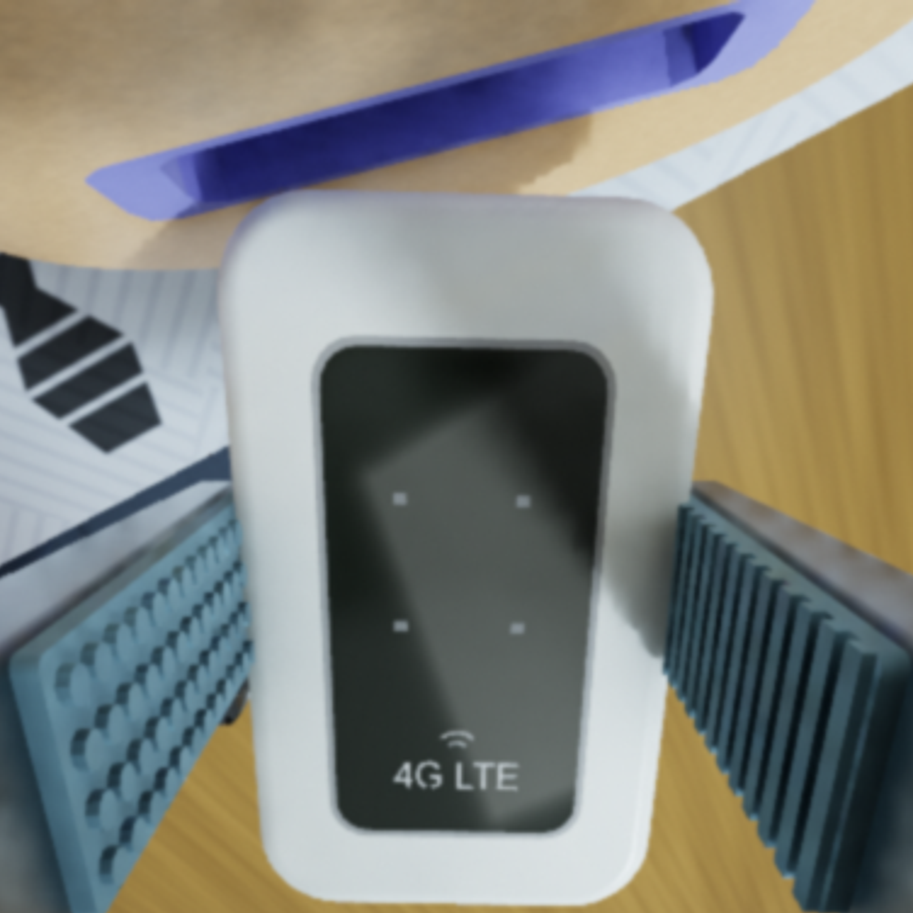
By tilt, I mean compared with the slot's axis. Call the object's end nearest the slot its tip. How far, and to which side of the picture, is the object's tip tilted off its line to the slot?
14° to the right
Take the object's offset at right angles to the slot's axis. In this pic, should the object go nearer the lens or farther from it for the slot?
Nearer
